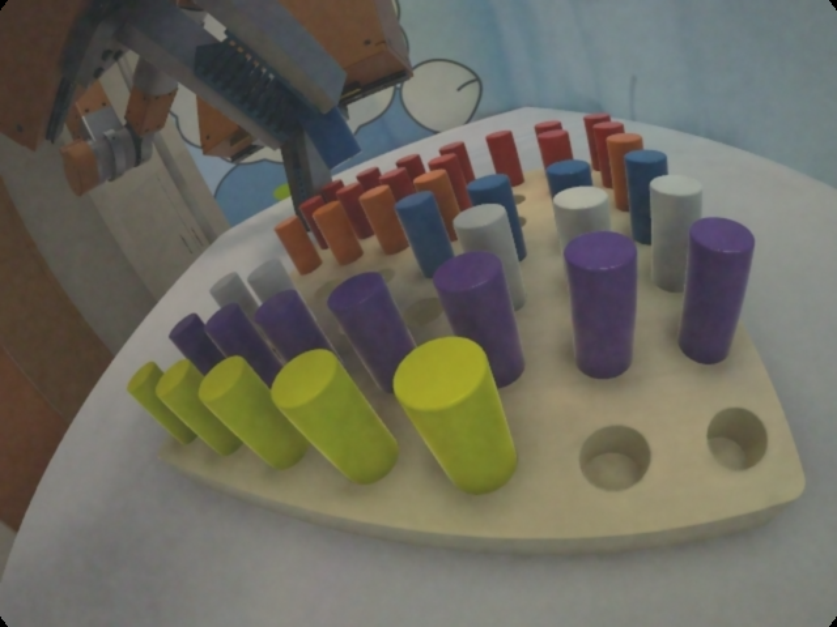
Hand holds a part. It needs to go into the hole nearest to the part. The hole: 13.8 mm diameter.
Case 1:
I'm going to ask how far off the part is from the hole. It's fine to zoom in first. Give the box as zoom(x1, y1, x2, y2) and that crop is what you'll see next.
zoom(250, 90, 490, 330)
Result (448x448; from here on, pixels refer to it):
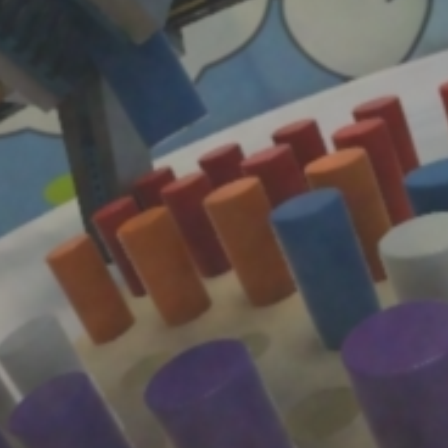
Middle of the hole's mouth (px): (240, 350)

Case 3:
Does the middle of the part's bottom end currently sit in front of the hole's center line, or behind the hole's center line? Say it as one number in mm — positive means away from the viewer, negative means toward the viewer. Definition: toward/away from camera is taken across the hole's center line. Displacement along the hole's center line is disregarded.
1.7
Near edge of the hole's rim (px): (246, 364)
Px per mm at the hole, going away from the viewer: 2.0

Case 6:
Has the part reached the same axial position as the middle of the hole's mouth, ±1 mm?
No
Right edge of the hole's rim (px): (269, 337)
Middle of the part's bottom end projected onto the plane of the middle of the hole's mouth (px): (270, 332)
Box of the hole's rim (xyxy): [211, 332, 270, 370]
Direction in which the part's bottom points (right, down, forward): [0.46, 0.77, 0.43]
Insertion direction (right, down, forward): [0.34, 0.76, 0.55]
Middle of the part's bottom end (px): (179, 132)
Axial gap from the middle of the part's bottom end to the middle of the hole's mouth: 48.5 mm

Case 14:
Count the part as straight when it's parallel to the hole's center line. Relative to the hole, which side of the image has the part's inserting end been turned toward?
Right

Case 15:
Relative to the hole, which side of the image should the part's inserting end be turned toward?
Left

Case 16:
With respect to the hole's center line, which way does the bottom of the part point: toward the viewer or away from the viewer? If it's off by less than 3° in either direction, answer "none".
Toward

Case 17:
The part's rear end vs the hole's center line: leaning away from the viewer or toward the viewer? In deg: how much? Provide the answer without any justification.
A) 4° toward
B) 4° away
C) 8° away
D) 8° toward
C
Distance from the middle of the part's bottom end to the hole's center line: 7.9 mm
